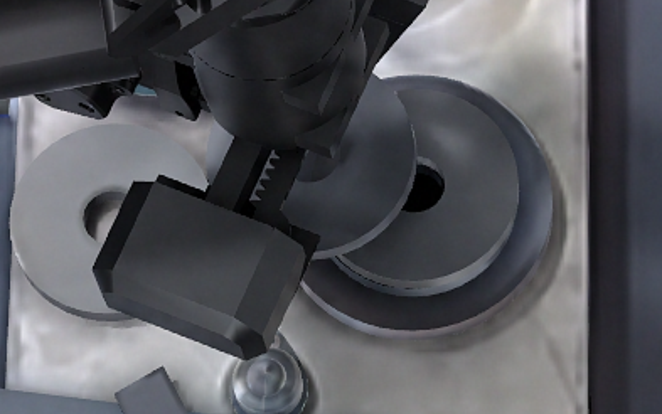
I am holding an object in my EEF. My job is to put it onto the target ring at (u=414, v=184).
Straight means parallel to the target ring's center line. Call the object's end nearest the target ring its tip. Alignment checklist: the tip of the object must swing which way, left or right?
left
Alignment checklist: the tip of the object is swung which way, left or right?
right
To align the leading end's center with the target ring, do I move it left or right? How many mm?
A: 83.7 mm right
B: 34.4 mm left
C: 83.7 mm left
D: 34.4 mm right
D
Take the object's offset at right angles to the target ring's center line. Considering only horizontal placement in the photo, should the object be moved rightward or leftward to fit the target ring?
It should be moved rightward.
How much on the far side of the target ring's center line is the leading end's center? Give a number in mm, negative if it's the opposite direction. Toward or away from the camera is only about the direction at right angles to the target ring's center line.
6.7
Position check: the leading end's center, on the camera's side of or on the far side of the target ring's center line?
Far side
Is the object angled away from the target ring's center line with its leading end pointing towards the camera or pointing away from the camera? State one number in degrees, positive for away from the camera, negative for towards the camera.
0
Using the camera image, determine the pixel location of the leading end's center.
(313, 161)
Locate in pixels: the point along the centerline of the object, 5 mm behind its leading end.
(311, 156)
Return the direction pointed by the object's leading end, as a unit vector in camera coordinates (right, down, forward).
[0.11, 0.35, 0.93]
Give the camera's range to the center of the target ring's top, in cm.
160.8 cm
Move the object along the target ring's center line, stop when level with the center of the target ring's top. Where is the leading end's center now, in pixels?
(316, 181)
